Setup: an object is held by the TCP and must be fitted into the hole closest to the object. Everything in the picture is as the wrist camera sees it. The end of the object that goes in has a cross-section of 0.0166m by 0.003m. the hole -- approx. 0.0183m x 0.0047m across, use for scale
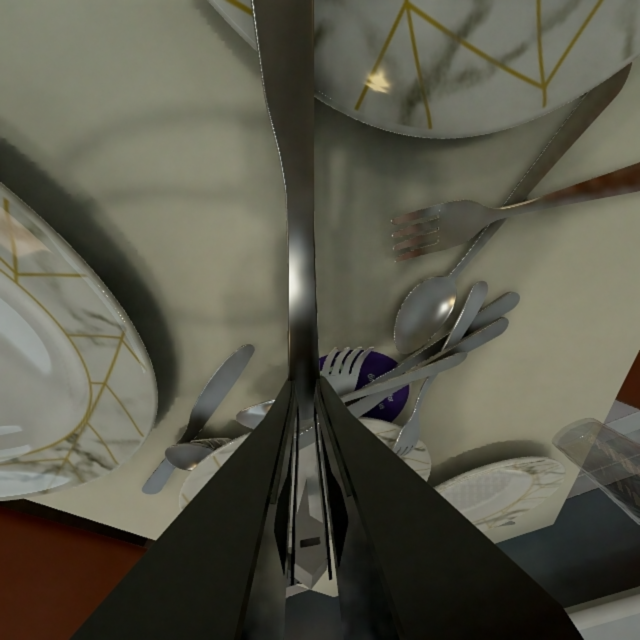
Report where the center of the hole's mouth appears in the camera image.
x=310, y=542
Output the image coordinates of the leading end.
x=305, y=417
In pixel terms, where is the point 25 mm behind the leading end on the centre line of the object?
x=304, y=379
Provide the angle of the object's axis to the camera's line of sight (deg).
42°
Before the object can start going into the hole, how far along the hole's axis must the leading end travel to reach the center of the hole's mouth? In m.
Hard to tell from nearly end-on: roughly 0.139 to 0.166 m. A side view would help.
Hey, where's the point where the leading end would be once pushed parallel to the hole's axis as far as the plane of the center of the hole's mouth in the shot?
x=303, y=533
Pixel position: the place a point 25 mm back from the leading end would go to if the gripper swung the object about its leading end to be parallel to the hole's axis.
x=306, y=382
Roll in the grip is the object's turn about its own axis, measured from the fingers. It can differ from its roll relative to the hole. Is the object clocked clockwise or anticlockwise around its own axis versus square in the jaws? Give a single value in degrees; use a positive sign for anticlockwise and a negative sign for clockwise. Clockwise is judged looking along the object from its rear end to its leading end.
2
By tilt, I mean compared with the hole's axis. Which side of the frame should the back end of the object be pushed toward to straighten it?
Right
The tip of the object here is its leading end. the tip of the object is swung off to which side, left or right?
right
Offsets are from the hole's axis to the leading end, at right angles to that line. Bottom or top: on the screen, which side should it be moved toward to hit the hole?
bottom
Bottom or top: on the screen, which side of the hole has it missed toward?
top
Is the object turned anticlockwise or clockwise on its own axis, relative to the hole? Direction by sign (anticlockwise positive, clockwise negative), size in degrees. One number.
0
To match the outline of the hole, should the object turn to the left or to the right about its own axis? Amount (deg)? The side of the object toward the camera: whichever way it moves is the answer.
0°
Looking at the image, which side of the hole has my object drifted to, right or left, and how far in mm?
Left, 6 mm
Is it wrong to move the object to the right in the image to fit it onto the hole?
No
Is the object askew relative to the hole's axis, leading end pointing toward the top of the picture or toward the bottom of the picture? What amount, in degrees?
Down, 5°
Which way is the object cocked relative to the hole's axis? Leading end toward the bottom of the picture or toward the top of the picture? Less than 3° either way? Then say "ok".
Down
